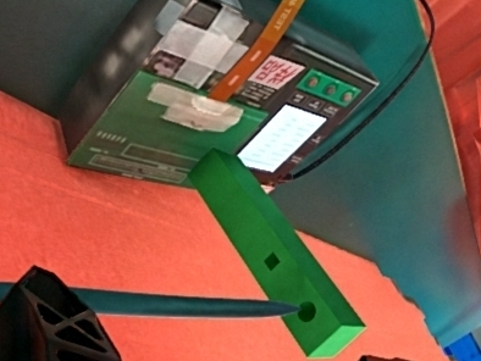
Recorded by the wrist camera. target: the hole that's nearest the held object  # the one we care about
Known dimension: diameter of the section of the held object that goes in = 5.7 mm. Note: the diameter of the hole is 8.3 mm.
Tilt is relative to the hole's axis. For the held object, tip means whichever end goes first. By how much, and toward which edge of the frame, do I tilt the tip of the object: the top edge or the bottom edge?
3° toward the bottom edge
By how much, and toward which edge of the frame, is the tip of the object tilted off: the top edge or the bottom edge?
3° toward the top edge
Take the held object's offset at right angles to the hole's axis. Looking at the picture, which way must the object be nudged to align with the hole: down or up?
Down
